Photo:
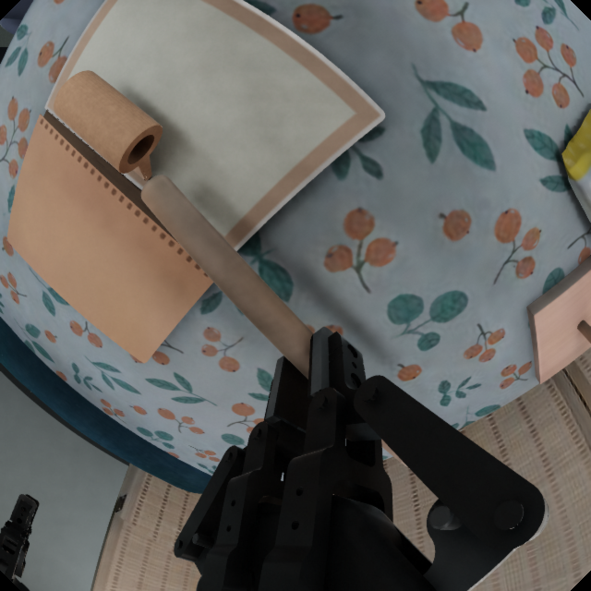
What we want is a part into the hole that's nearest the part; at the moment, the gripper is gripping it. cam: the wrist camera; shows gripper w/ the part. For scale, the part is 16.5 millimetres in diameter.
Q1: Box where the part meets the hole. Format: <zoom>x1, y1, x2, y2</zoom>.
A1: <zoom>50, 100, 270, 320</zoom>
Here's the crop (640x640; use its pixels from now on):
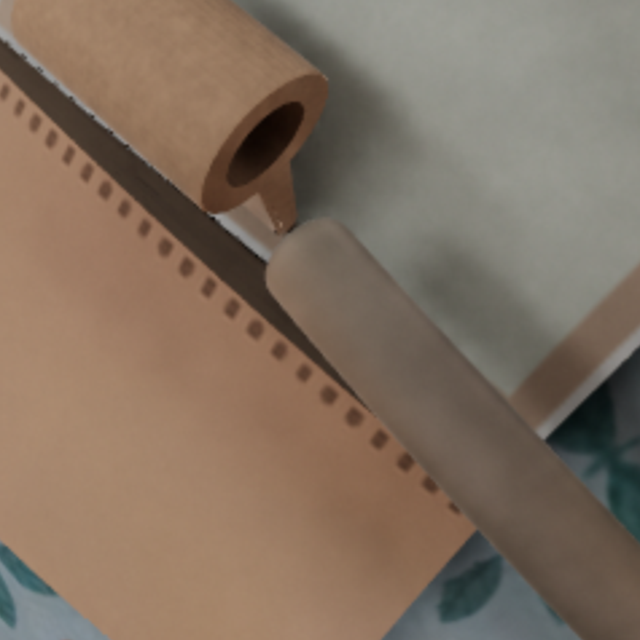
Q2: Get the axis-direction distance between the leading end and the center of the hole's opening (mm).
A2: 19 mm
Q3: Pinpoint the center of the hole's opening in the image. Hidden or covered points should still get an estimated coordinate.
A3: (265, 144)
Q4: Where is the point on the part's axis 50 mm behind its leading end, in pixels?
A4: (482, 454)
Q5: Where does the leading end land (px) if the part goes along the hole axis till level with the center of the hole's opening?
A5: (222, 180)
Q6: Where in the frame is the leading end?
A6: (294, 243)
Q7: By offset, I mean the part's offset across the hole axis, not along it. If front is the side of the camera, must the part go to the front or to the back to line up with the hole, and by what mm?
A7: To the back, 4 mm.
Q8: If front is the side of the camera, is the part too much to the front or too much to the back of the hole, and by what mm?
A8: Too much to the front, 4 mm.
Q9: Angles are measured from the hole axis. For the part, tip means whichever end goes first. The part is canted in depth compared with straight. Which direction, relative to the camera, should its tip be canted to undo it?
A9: Toward the camera
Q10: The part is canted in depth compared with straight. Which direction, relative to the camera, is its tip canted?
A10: Away from the camera
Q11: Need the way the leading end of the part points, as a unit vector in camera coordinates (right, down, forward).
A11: [-0.68, -0.73, -0.10]
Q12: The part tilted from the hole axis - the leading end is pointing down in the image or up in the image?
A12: up
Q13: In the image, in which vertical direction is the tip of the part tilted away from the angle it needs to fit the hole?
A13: Up
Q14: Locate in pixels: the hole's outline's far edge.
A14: (278, 157)
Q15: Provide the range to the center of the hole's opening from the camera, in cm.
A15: 15.4 cm
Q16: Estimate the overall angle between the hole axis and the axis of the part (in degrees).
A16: 16 deg
